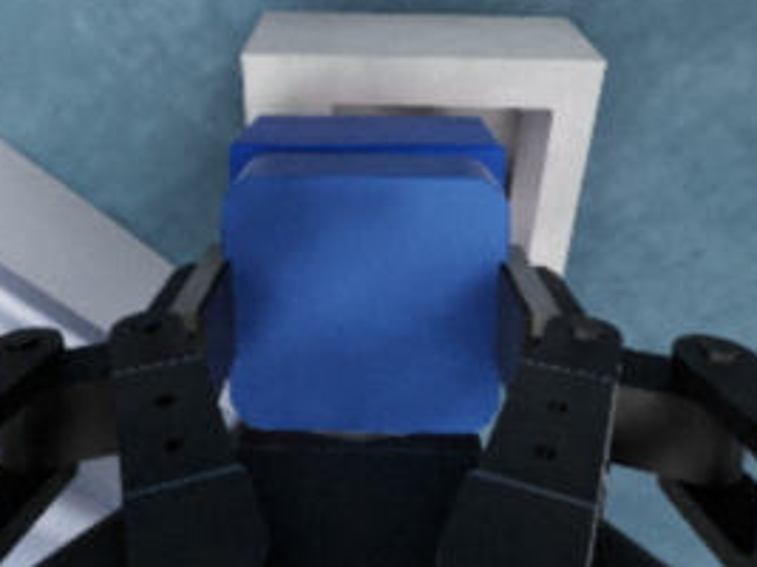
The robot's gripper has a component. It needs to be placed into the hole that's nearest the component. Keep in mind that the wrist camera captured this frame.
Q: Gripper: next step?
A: Tilt the component's rear end 14° to the far side, pivoting on its leading end. Shift the component 19.6 mm right and 2.1 mm to the far side. Then push it straight in.
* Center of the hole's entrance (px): (430, 203)
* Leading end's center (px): (367, 222)
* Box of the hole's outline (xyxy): [324, 103, 554, 290]
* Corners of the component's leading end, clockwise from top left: (255, 114), (482, 116), (471, 324), (262, 319)
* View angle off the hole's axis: 32°
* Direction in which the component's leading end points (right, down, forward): [0.05, -0.24, 0.97]
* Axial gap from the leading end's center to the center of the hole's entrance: 11.6 mm
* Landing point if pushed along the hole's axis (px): (367, 201)
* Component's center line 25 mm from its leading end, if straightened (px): (366, 274)
